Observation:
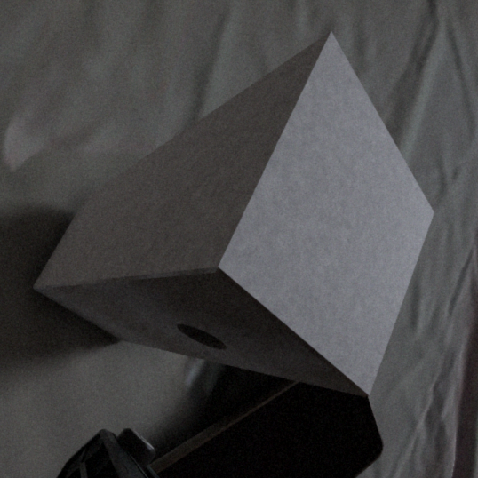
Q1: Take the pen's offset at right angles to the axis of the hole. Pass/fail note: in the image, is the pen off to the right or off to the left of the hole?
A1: Off to the left
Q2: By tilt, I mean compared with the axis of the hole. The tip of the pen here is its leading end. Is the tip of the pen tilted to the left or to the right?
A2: The tip is tilted to the right.
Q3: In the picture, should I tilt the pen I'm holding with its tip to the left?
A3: Yes
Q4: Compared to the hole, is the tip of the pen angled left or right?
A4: Right.
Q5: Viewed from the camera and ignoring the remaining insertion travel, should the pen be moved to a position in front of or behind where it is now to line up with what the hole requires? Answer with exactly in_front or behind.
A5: behind
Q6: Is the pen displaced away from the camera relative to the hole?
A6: No
